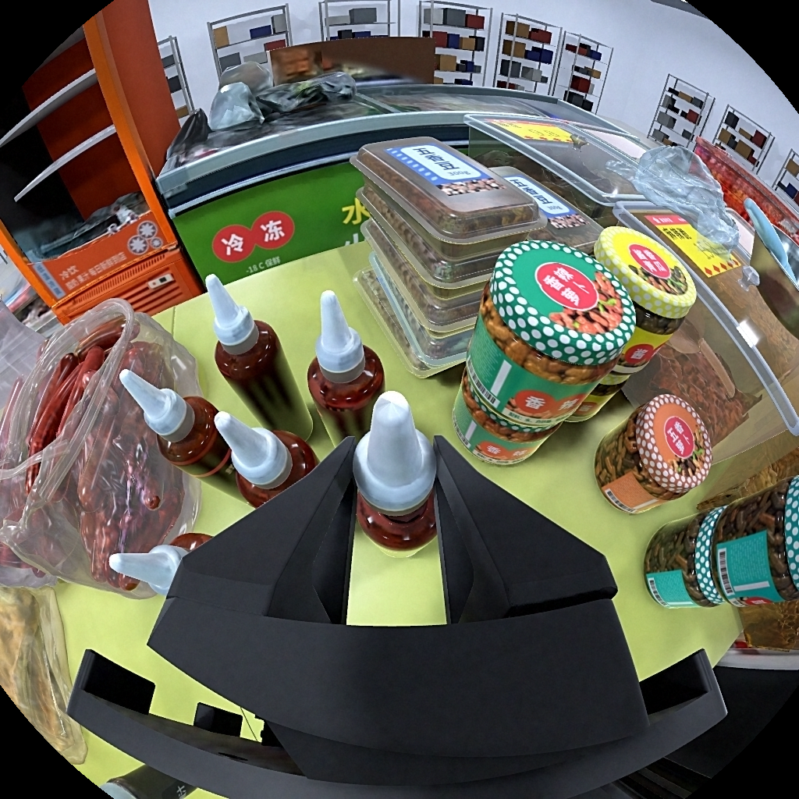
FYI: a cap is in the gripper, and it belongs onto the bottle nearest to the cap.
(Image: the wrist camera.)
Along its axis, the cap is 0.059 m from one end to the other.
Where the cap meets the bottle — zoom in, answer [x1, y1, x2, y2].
[290, 380, 460, 550]
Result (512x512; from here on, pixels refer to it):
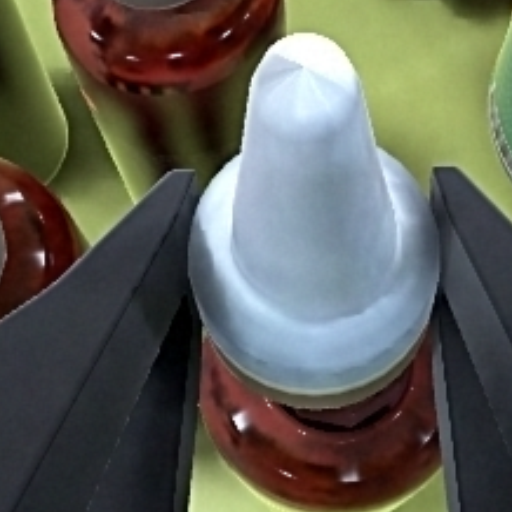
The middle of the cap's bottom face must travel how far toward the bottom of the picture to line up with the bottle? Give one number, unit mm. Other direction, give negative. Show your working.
Leading end at [316, 298], bottle at [339, 337]
Gap along the axis ≈ 28.3 mm
Pushed straight on, it lands at [317, 348]
Its miss has a component of 10.7 px toward the bottom of the picture
Scale that way ≈ 6.49 px/mm
Offset = 10.7 / 6.49 = 1.6 mm
So: -1.6
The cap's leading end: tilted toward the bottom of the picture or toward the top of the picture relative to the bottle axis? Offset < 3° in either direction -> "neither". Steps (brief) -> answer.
Leading end at [316, 298]
50 mm back along its center line: [310, 124]
If it were straight, that would be at [310, 128]
The difference has a component of 3.9 px toward the top of the picture
At about 11.78 px/mm, that's 3.9 / 11.78 = 0.3 mm
Its tail end leans asin(0.3 / 50) = 0° that way
So: neither
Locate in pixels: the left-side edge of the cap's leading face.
[202, 297]
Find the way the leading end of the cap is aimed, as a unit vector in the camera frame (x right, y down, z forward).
[0.00, 0.49, 0.87]
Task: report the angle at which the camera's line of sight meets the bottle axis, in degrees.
13°
